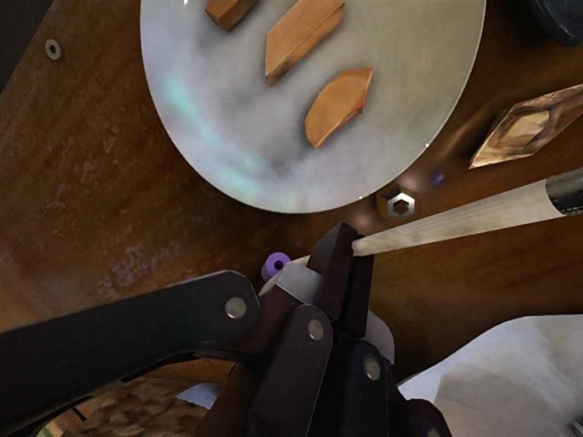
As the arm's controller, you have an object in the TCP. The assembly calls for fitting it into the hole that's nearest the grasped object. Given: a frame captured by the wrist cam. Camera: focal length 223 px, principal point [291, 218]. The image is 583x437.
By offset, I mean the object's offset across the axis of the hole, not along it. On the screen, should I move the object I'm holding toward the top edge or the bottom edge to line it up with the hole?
top
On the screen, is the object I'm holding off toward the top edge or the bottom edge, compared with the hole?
bottom
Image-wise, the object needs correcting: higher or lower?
Higher
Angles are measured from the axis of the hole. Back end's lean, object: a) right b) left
a
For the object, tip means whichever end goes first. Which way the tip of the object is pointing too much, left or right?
It points too much to the left.
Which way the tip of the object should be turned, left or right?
It should be turned to the right.
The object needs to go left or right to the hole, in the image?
Left
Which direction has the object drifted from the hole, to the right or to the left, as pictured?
It has drifted to the right.
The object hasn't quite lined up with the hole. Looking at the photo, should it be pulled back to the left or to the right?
It should be pulled back to the left.
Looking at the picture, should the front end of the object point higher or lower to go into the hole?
lower
